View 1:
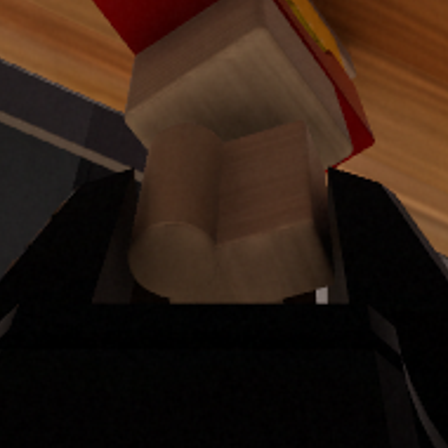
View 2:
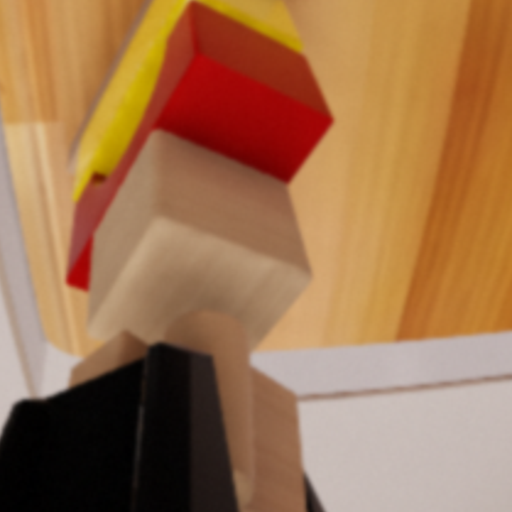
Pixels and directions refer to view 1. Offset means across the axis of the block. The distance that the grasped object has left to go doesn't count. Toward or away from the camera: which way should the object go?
Toward the camera
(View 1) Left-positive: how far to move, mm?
-1.3 mm
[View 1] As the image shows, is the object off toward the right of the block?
No
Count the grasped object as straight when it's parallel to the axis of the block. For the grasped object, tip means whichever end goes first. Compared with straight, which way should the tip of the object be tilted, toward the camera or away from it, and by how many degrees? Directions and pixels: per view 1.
Away from the camera, 4°
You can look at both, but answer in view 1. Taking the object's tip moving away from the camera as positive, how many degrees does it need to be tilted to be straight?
4°
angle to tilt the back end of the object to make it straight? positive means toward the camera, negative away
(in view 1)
+4°
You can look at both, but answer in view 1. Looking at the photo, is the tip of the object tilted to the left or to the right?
To the right.
